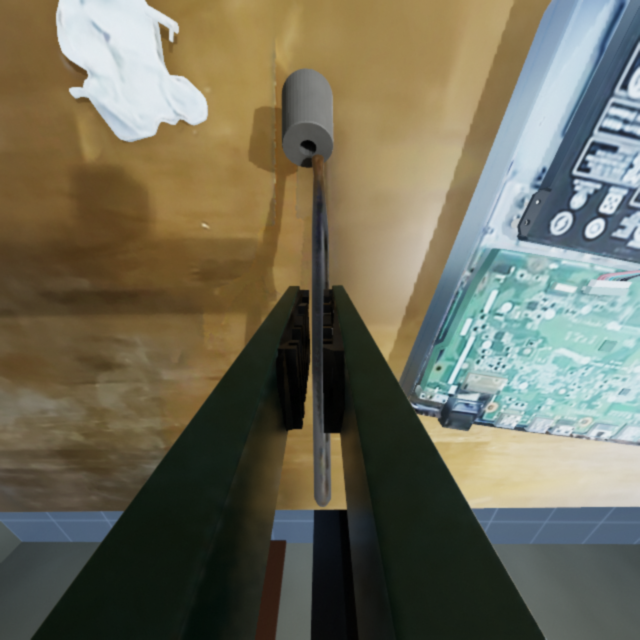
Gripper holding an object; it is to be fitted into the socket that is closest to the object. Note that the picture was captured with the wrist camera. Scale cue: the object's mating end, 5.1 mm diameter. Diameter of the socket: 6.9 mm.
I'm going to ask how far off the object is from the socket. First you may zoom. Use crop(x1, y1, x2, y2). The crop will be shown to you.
crop(260, 140, 370, 250)
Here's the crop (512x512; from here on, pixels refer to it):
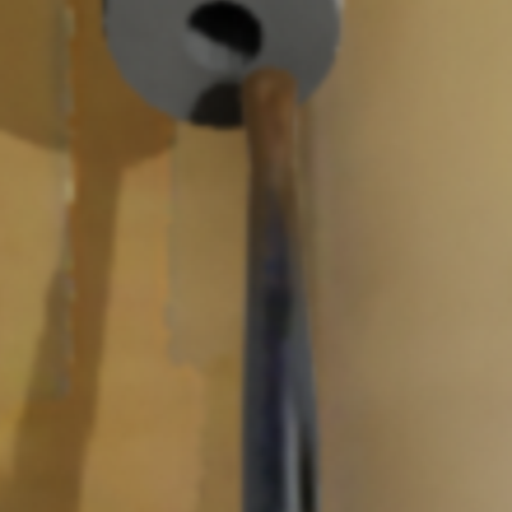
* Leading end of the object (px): (268, 90)
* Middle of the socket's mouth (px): (222, 37)
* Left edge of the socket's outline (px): (182, 36)
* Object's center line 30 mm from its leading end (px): (273, 423)
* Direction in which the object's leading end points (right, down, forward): [-0.01, -1.00, 0.01]

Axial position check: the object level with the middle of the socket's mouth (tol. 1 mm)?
No
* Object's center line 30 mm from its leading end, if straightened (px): (273, 420)
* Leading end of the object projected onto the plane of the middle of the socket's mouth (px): (268, 59)

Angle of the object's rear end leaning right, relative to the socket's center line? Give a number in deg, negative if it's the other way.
0.1

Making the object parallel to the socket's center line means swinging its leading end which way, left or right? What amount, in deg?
Right, 0.1 degrees

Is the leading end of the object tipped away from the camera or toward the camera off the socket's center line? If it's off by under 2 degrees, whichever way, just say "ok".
ok

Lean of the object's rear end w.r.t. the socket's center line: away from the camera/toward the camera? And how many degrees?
Away, 1.3 degrees

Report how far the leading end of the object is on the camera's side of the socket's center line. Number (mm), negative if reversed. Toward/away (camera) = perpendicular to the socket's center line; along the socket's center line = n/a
-2.2

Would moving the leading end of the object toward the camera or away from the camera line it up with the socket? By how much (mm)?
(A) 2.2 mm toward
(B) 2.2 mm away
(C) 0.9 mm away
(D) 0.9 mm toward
A

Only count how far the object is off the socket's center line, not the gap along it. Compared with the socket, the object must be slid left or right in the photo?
Left

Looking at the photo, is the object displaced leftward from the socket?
No
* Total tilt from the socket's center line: 1.3 degrees
